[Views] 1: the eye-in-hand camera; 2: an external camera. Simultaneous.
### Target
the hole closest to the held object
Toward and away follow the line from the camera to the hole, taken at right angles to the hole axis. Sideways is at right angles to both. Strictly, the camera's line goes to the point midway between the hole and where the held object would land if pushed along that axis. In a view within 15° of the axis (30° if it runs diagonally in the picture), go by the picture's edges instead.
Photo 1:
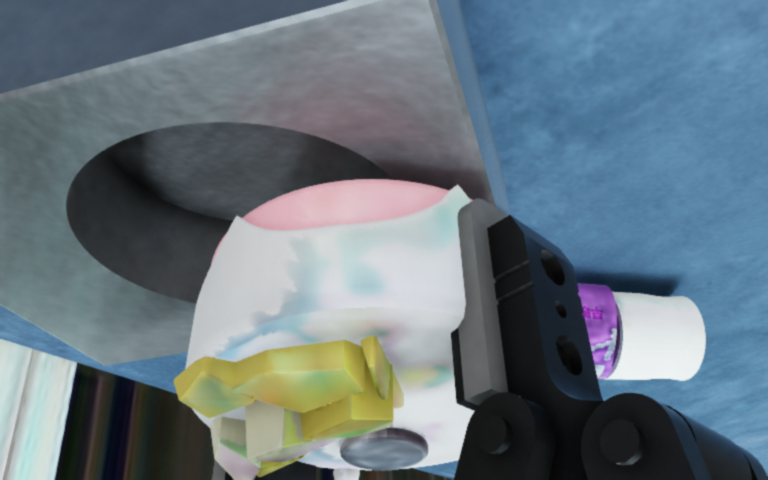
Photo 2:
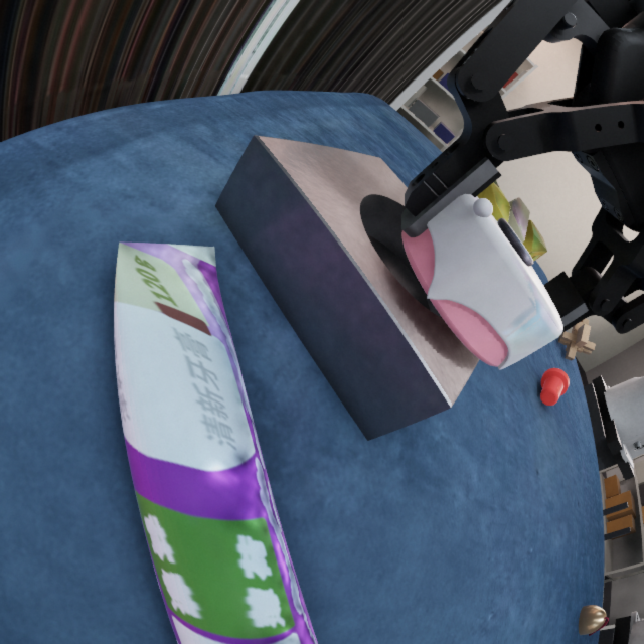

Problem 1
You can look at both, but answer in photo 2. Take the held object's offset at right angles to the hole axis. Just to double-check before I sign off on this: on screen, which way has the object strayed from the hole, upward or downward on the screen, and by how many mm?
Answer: Downward, 22 mm
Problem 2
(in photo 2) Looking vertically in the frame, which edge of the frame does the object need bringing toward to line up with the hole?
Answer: The top edge
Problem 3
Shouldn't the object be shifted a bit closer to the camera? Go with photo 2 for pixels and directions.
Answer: No
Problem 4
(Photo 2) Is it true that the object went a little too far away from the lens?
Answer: No
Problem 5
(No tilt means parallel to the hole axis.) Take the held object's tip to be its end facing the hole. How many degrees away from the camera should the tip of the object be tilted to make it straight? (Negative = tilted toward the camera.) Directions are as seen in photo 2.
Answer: 5°
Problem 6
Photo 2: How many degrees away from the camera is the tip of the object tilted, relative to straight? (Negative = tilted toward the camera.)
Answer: -5°
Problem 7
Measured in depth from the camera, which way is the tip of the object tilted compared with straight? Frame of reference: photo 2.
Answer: Toward the camera
